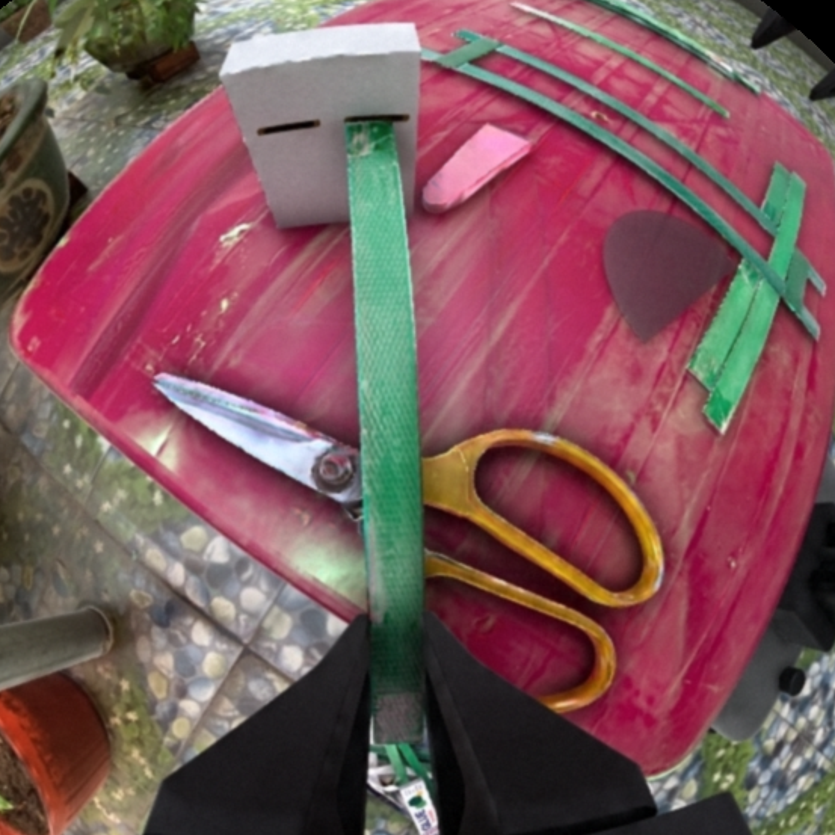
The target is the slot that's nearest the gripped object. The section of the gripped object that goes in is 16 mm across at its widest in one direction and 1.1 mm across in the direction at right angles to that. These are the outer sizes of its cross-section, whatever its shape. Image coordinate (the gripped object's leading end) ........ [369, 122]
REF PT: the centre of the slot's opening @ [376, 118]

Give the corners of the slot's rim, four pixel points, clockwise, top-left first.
[349, 117], [403, 114], [403, 120], [350, 123]

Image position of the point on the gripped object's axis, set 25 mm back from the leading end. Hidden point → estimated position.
[371, 173]

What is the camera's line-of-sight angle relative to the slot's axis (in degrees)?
36

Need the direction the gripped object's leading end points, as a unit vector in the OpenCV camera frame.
[-0.05, -1.00, -0.08]

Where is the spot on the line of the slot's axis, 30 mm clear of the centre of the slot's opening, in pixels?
[379, 172]

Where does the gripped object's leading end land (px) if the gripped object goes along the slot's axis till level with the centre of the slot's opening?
[368, 120]

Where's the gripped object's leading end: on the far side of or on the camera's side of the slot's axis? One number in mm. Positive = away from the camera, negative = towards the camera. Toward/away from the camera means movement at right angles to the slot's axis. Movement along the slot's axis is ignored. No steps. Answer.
0.5

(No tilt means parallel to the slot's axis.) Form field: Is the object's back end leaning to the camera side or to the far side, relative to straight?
The back end leans 7° to the far side.

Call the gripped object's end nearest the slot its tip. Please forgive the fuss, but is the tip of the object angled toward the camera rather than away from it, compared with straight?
Yes

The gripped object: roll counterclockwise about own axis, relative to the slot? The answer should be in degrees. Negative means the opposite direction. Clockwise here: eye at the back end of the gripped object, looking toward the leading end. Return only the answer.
-1

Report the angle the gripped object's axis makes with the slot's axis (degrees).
7
